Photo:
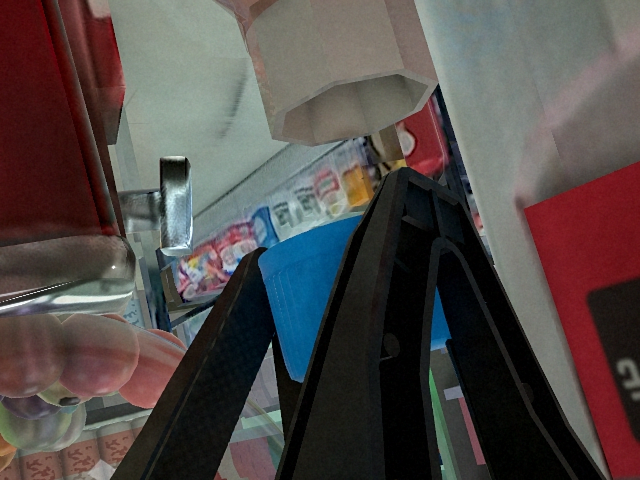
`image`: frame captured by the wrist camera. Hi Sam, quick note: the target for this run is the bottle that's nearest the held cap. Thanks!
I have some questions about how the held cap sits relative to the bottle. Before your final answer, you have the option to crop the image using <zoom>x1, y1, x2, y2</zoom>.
<zoom>110, 0, 480, 370</zoom>
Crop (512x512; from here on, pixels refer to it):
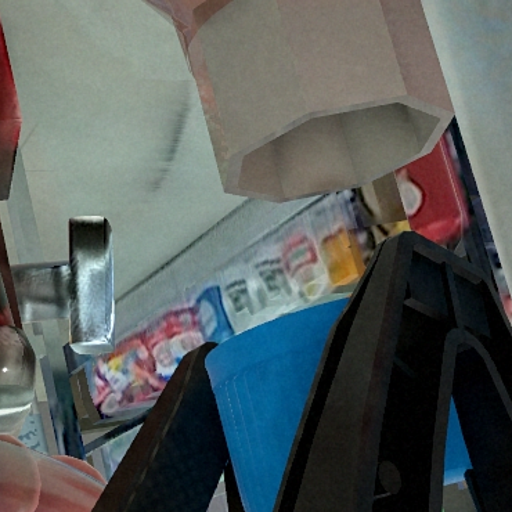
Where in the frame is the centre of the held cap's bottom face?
(338, 330)
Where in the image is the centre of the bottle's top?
(336, 154)
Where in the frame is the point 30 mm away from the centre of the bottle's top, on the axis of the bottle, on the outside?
(413, 429)
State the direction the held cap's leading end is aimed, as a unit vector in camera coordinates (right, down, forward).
[-0.24, -0.95, 0.20]
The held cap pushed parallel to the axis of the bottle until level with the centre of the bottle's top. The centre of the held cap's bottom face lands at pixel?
(303, 200)
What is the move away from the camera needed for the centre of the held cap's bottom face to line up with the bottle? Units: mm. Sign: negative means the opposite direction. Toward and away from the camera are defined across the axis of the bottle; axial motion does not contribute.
-11.9
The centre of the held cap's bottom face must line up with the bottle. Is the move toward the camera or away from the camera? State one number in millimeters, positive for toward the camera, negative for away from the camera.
11.9
